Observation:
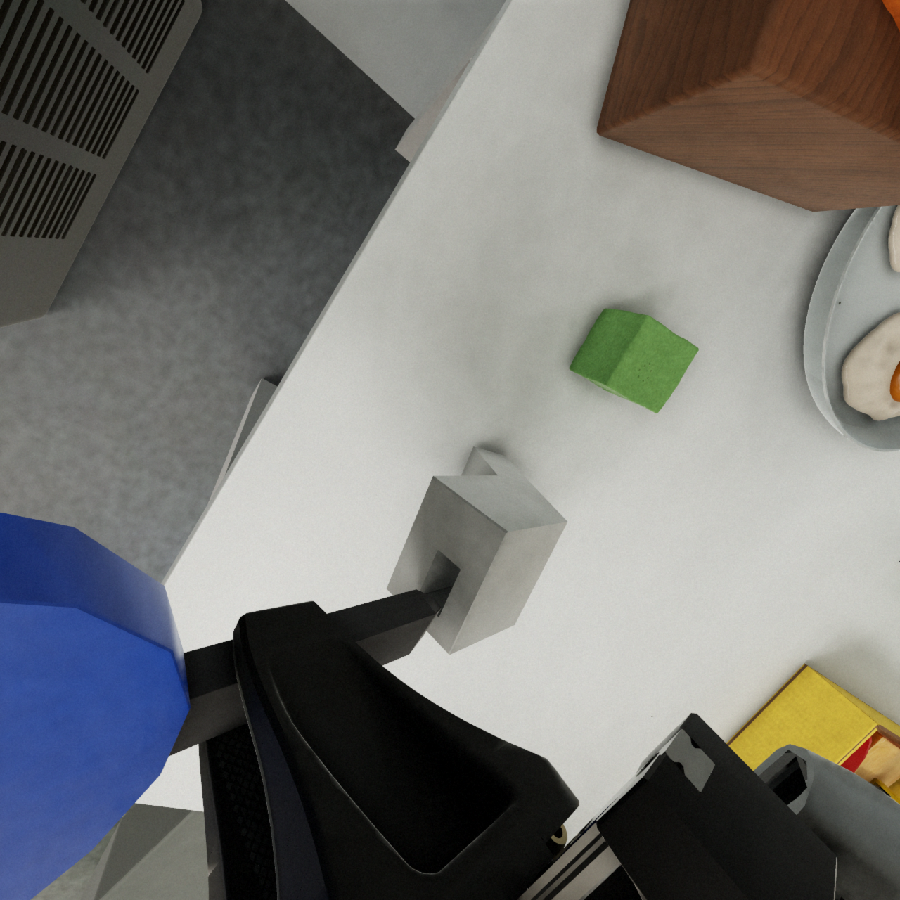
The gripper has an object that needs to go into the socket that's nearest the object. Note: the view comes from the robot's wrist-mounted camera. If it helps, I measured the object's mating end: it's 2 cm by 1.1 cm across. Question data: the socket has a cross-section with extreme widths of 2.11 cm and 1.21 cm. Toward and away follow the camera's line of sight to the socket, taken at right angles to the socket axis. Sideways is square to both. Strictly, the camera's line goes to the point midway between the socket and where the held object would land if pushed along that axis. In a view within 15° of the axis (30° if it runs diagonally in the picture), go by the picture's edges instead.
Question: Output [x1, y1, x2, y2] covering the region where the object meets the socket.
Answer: [340, 510, 550, 720]
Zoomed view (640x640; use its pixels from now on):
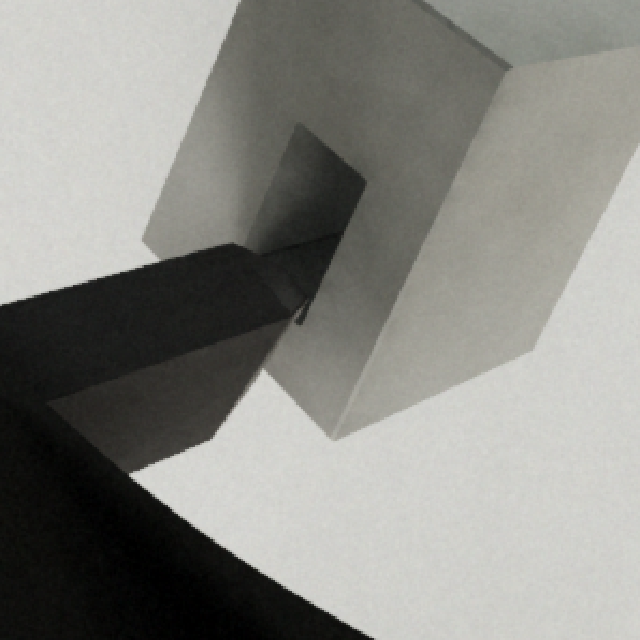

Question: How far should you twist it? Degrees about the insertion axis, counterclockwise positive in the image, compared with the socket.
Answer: +7.8

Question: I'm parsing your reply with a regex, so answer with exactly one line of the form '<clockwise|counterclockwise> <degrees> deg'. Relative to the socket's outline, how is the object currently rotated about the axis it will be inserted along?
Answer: clockwise 7.8 deg

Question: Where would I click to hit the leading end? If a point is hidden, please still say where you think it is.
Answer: (268, 324)

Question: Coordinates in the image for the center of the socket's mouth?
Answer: (299, 223)

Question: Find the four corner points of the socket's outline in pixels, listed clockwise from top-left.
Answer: (298, 120), (367, 181), (300, 328), (235, 263)

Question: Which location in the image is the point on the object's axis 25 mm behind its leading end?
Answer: (105, 381)

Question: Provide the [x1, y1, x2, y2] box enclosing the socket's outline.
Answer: [235, 120, 367, 328]

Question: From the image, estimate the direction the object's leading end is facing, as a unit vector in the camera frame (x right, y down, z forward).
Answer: [0.63, 0.04, 0.78]

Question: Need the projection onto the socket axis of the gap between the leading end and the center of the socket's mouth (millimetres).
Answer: 5.9 mm

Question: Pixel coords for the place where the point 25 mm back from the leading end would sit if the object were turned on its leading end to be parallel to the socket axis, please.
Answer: (102, 381)

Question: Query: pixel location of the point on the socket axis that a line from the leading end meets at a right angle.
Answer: (265, 232)

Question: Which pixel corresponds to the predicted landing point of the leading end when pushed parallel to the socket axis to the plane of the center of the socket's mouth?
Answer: (302, 313)
